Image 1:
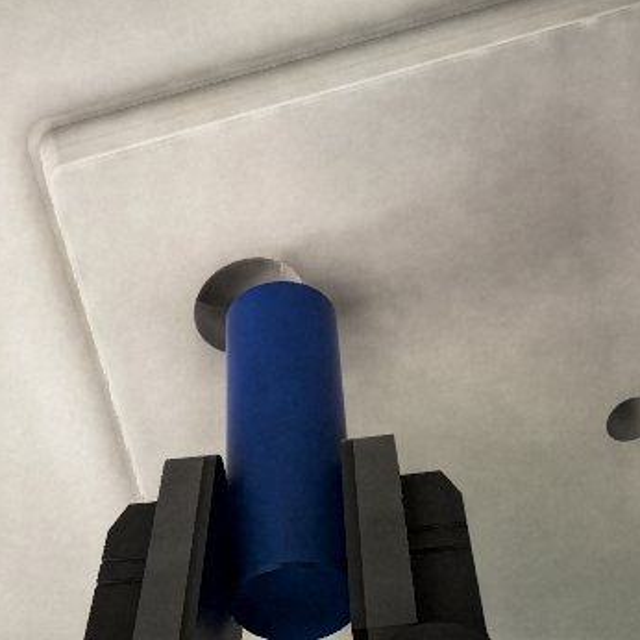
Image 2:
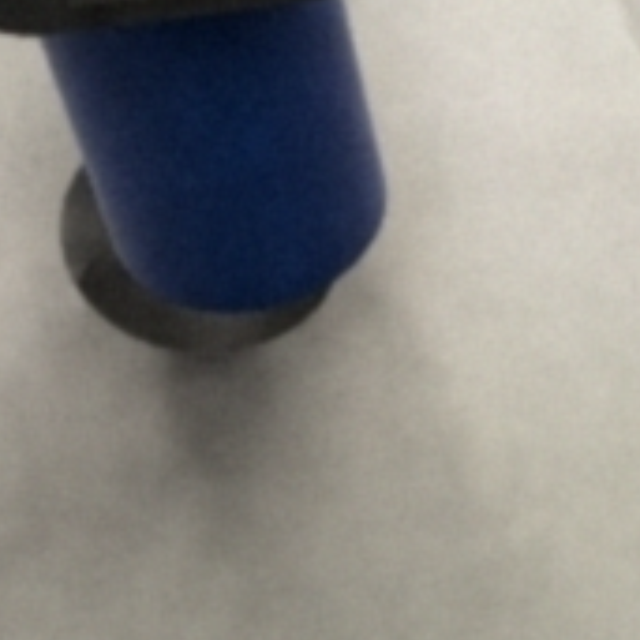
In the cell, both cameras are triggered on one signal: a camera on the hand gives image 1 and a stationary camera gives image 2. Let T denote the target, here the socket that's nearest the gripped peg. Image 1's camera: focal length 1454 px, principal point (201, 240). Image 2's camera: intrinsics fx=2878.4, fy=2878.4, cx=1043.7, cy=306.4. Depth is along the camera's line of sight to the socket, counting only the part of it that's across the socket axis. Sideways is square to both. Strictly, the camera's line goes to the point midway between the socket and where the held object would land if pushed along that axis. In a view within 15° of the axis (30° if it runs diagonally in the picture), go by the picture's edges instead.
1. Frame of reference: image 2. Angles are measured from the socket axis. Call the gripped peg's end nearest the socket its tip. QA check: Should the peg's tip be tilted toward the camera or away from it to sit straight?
The tip should be tilted 10° away from the camera.
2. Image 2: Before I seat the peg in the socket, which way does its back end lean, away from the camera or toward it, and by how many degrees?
Away from the camera, by 10 degrees.
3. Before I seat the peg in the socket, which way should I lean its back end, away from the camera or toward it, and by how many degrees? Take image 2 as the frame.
Toward the camera, by 10 degrees.
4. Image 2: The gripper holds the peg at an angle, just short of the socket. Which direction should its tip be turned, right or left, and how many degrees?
Left, 13 degrees
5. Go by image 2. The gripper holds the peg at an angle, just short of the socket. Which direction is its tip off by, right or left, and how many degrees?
Right, 13 degrees
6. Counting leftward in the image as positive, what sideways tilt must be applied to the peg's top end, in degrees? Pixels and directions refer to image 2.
-13°
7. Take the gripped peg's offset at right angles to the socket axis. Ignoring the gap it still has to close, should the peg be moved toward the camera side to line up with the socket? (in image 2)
No
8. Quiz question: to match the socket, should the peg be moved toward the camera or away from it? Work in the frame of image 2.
Away from it
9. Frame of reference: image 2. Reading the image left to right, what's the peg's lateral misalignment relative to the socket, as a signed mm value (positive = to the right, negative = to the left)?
+3 mm
